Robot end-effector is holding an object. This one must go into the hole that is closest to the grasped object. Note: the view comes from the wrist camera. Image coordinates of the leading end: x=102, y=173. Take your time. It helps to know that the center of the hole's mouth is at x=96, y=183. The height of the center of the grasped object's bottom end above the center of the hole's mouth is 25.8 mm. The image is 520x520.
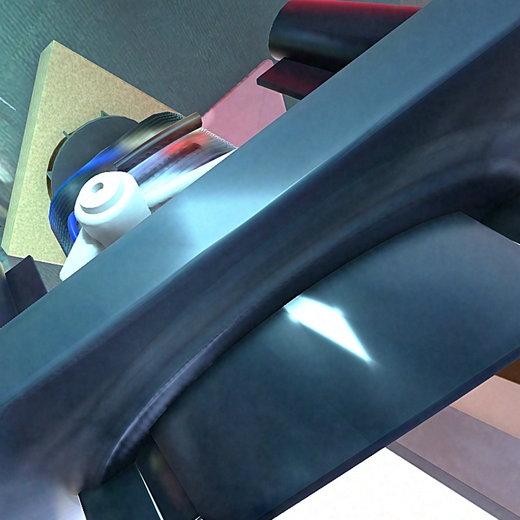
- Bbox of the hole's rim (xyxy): [46, 126, 139, 233]
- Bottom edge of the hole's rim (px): x=93, y=233
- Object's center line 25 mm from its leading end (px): x=120, y=192
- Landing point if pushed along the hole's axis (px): x=85, y=172

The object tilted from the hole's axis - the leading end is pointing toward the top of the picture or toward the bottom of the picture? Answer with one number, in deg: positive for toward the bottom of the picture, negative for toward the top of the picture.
-21.4

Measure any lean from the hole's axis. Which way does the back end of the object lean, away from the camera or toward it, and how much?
Away from the camera, 1.6 degrees.

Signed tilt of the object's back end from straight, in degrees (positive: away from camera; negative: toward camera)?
+1.6°

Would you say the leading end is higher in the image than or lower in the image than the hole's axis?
Higher

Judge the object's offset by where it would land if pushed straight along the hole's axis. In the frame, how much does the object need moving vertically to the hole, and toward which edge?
6.1 mm, toward the bottom edge

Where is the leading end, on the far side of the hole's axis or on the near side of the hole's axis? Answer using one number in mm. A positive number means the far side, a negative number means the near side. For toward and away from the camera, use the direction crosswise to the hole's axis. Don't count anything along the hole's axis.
-7.8

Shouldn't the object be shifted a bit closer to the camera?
No
